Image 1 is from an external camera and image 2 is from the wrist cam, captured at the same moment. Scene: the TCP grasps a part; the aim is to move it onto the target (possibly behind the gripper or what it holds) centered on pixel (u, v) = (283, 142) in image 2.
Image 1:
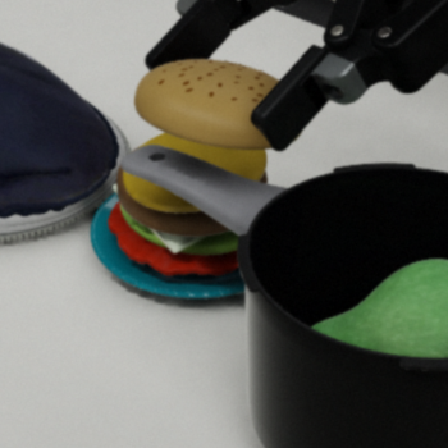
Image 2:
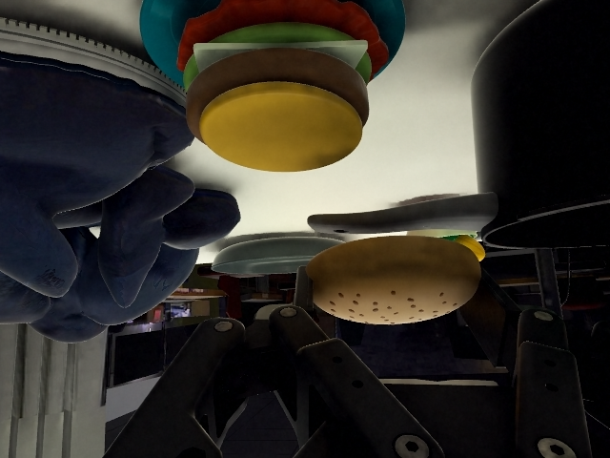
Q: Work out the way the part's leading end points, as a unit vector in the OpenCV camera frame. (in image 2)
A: [0.01, -0.90, 0.43]
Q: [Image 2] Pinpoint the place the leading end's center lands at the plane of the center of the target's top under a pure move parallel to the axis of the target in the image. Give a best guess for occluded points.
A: (377, 155)
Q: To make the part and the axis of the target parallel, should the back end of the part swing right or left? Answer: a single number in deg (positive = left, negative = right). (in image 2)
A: -2.3
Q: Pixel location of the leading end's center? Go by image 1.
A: (217, 119)
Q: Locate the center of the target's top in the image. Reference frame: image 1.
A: (195, 161)
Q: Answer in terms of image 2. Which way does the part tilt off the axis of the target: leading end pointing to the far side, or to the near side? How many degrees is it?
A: 14.4° to the far side
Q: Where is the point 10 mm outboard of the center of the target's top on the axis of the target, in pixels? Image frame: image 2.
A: (284, 167)
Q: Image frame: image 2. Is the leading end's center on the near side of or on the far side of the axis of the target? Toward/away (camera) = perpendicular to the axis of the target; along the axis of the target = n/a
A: Far side
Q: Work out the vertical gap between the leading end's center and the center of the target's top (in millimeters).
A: 48
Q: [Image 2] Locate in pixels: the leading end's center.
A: (388, 267)
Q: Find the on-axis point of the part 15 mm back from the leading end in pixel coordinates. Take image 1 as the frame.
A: (223, 83)
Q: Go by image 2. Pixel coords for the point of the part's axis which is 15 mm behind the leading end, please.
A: (391, 304)
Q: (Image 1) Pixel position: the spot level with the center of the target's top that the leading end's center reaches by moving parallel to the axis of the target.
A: (215, 216)
